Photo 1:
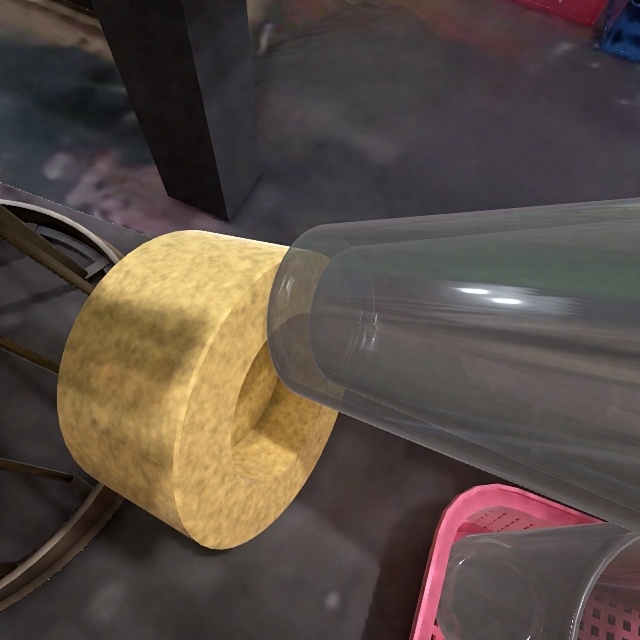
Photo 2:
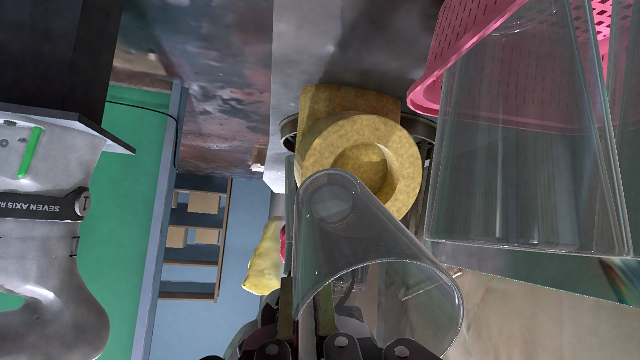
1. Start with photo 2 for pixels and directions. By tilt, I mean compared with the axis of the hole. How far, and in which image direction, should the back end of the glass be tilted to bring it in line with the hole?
3° to the right
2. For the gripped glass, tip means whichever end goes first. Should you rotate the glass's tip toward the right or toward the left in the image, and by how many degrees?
Toward the left, 3°
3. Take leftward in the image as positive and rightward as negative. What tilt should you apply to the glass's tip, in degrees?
3°
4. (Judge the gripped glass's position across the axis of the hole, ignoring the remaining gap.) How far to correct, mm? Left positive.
-27.8 mm
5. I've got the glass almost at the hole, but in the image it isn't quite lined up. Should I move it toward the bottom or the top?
top
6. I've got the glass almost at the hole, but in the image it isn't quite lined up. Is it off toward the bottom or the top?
bottom
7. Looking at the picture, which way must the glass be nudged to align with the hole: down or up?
Up
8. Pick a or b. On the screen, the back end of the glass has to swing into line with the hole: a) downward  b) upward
b
